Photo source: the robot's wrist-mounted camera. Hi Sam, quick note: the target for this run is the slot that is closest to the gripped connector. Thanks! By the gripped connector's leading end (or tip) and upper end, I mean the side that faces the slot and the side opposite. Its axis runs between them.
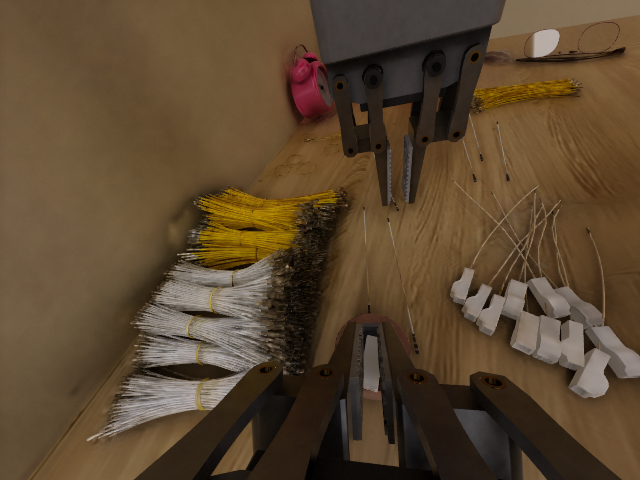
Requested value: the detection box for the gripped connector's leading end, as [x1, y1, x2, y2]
[359, 338, 384, 392]
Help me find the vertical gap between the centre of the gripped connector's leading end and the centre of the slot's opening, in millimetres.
6.6 mm
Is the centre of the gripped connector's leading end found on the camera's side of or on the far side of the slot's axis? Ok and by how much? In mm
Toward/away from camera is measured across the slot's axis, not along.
Camera's side, 10.4 mm
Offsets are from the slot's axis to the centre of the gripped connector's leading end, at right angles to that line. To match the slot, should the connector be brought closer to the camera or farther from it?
Farther
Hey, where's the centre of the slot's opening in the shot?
(371,348)
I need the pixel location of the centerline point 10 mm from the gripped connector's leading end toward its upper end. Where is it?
(371,358)
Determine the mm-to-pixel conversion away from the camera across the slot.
1.7
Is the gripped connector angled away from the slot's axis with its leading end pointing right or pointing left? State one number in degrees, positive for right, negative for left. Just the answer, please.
-1.5
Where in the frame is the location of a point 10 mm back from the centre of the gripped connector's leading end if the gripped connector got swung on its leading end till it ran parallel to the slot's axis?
(371,358)
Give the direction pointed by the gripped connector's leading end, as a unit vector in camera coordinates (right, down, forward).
[0.18, 0.66, 0.73]
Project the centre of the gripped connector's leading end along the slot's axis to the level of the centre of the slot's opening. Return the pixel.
(372,367)
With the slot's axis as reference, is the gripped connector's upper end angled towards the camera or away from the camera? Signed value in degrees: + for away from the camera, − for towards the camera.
0.0
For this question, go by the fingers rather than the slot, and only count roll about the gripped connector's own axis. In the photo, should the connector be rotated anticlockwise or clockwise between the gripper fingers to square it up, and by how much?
It should be rotated 11.8° anticlockwise between the fingers.
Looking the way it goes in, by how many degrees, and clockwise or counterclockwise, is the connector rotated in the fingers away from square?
It's rotated 11.8° clockwise away from square.
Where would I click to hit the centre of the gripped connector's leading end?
(372,363)
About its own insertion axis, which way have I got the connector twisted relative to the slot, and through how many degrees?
Clockwise, through 11.9 degrees.
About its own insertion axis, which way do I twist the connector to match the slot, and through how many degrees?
Counterclockwise, through 11.9 degrees.
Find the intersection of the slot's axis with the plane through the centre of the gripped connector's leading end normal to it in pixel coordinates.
(371,344)
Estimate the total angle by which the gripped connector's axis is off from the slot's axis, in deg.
1.5°
